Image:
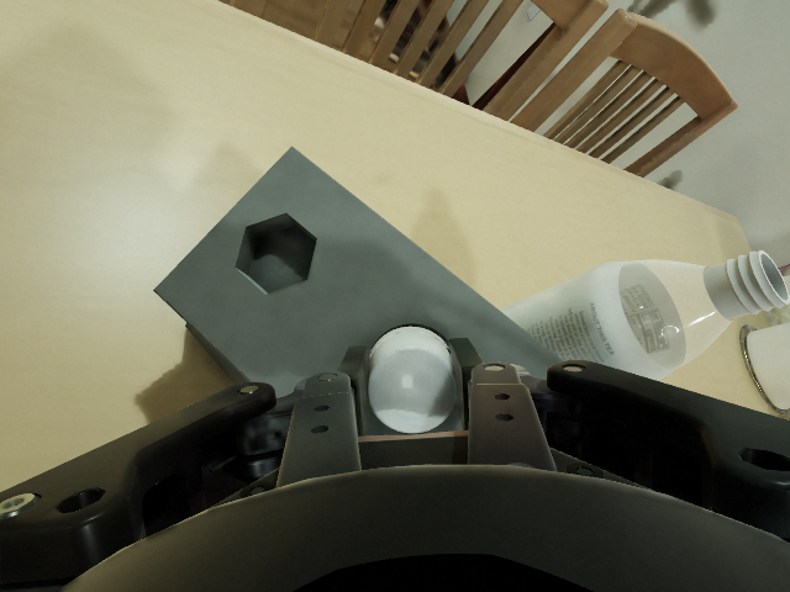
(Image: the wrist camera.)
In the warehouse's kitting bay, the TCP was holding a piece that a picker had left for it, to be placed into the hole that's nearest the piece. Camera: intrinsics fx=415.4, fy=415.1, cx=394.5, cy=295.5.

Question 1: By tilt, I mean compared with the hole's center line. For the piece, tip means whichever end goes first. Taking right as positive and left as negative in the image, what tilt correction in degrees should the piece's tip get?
2°

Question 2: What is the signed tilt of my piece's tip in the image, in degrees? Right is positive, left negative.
-2°

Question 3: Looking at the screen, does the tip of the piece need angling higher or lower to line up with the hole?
Lower

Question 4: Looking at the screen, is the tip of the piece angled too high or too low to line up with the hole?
Too high
